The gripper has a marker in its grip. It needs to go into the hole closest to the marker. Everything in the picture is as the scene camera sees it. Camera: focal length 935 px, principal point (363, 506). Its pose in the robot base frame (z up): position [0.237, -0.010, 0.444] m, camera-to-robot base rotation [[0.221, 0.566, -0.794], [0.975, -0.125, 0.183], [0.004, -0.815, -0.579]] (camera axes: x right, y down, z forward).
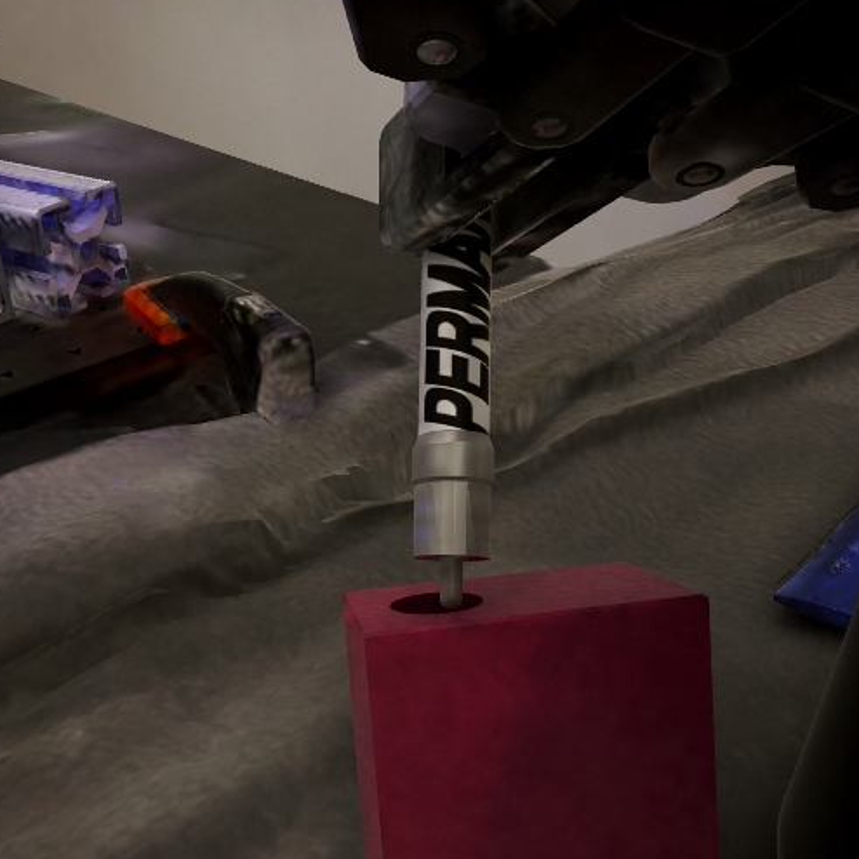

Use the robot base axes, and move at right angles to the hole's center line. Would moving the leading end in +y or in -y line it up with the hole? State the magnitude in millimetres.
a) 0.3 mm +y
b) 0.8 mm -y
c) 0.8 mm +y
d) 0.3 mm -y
b
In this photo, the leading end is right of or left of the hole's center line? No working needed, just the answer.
Right
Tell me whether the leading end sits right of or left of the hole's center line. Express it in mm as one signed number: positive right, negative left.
2.1
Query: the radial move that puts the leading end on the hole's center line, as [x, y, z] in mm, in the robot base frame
[-4.6, -0.8, -2.5]
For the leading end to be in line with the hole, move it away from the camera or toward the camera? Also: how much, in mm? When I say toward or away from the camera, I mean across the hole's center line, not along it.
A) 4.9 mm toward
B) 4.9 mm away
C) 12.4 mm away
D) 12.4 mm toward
B
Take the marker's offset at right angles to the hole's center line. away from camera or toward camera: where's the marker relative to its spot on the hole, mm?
toward camera, 4.9 mm
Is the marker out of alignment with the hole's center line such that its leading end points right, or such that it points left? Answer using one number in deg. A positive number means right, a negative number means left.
-5
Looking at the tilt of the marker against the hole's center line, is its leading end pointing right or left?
Left
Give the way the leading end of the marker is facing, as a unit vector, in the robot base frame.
[0.67, -0.18, -0.73]
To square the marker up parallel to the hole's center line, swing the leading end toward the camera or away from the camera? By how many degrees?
Away, 16°
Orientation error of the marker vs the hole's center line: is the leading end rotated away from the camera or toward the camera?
Toward
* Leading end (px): (451, 609)
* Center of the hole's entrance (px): (436, 602)
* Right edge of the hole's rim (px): (483, 599)
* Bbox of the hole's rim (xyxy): [390, 592, 483, 614]
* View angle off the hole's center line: 77°
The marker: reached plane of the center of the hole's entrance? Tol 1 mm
Yes
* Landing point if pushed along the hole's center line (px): (451, 609)
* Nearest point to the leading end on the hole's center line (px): (436, 602)
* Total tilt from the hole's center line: 16°
